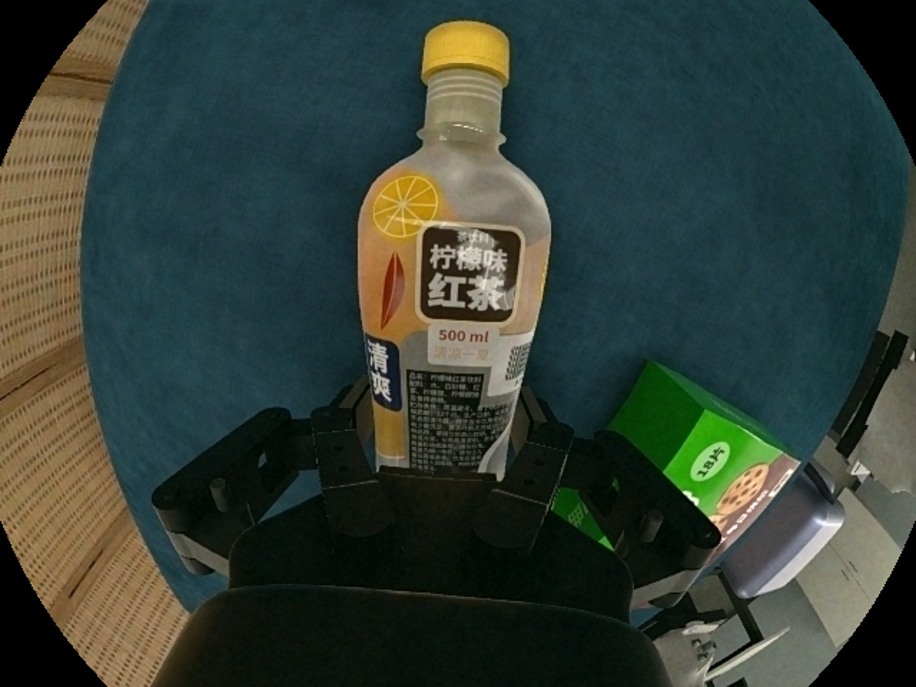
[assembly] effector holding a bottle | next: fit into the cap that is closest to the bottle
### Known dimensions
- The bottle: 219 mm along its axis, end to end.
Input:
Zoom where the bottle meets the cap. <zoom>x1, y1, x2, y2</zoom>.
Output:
<zoom>290, 0, 600, 310</zoom>
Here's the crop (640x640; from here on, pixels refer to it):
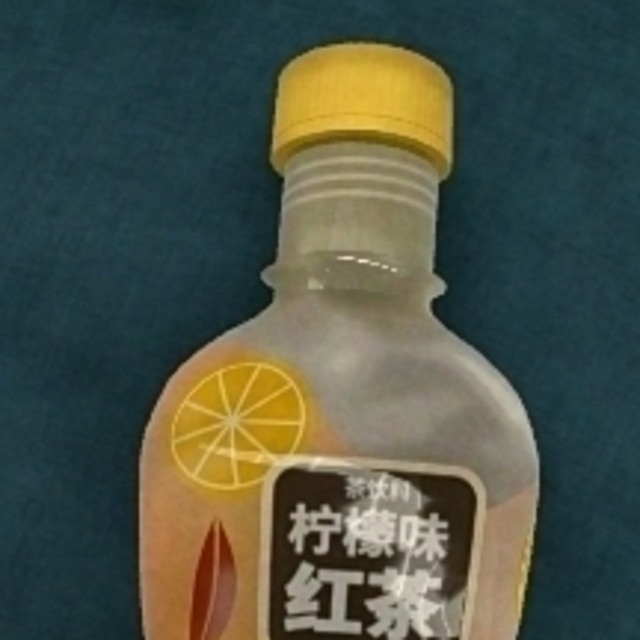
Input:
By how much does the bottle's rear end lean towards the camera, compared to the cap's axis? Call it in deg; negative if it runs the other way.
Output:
1
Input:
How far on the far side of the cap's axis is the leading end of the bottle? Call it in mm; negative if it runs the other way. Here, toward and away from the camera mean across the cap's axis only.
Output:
-1.7
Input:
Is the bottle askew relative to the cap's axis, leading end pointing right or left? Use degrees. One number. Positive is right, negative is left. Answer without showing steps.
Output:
1
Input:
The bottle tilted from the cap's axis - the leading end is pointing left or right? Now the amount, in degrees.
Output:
Right, 1 deg
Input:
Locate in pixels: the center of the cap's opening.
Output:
[360, 166]
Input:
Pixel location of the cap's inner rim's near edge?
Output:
[362, 135]
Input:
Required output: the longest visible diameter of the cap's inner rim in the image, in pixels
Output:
154 px
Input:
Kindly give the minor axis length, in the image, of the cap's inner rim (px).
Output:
56 px
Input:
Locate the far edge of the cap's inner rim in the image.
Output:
[359, 191]
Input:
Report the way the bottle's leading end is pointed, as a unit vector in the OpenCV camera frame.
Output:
[0.07, -0.94, -0.34]
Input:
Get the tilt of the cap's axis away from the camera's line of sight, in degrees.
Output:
66 deg
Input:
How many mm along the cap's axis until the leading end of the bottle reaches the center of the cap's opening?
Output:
2.4 mm
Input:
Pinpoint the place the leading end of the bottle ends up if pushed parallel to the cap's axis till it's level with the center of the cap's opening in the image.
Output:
[362, 162]
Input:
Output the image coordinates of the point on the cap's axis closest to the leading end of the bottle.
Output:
[360, 177]
